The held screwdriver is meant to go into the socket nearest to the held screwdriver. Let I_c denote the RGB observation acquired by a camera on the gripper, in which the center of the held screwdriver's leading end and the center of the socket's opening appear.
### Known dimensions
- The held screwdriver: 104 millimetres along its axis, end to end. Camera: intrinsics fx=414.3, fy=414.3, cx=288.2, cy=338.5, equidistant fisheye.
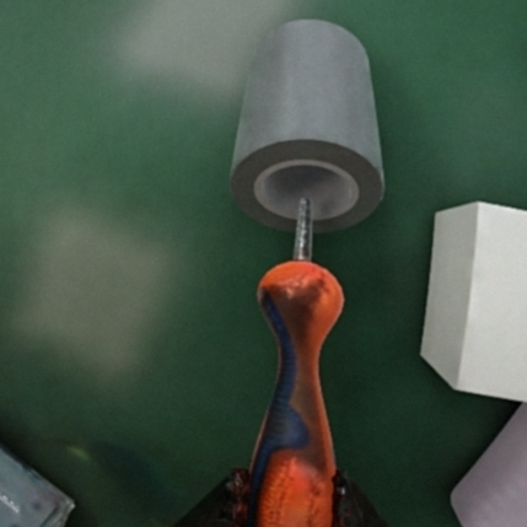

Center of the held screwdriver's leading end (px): (306, 199)
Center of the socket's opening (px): (306, 192)
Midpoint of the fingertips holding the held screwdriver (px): (291, 490)
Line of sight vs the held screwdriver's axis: 67°
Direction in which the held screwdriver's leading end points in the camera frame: [0.05, -1.00, 0.06]
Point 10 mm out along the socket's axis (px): (305, 226)
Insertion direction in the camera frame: [0.05, -0.95, 0.31]
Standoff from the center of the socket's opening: 0.3 mm
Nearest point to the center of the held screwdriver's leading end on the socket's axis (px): (306, 193)
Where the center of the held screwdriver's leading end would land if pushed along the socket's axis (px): (306, 199)
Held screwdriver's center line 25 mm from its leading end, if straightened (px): (303, 290)
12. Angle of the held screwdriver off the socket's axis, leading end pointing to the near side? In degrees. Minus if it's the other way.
15
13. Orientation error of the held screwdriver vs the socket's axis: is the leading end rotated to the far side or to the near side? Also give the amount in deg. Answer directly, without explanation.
15° to the near side
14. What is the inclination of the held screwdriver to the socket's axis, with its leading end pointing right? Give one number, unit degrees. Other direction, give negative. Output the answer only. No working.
1
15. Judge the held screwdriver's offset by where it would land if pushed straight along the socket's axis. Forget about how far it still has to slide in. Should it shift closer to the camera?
Yes
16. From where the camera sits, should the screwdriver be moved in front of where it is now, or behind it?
in front
